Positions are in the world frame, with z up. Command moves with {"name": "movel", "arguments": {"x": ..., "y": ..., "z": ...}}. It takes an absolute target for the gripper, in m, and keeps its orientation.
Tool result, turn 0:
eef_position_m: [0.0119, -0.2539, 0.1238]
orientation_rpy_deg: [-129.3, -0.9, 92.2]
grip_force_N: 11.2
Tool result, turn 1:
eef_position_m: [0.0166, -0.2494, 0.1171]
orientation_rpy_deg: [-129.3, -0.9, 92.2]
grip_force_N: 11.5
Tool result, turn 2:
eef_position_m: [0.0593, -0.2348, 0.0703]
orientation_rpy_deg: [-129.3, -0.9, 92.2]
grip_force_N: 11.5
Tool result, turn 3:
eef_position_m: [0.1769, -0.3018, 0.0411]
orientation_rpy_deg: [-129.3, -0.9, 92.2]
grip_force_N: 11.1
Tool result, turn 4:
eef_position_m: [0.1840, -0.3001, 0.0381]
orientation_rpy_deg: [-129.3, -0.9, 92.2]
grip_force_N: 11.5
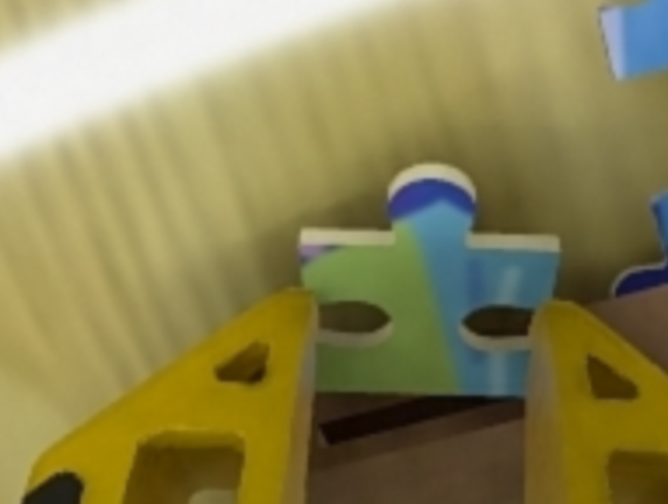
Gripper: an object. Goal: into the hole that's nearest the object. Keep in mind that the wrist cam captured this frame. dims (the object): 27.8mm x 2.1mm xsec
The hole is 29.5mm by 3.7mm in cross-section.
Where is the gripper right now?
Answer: [0.1840, -0.3001, 0.0381]

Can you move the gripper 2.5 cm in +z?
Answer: {"name": "movel", "arguments": {"x": 0.1840, "y": -0.3001, "z": 0.0631}}

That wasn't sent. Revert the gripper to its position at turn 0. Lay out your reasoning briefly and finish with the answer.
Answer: Now at [0.1840, -0.3001, 0.0381]
Move by [-0.1721, 0.0462, 0.0857]
x: 0.1840 - 0.1721 = 0.0119
y: -0.3001 + 0.0462 = -0.2539
z: 0.0381 + 0.0857 = 0.1238
Answer: {"name": "movel", "arguments": {"x": 0.0119, "y": -0.2539, "z": 0.1238}}
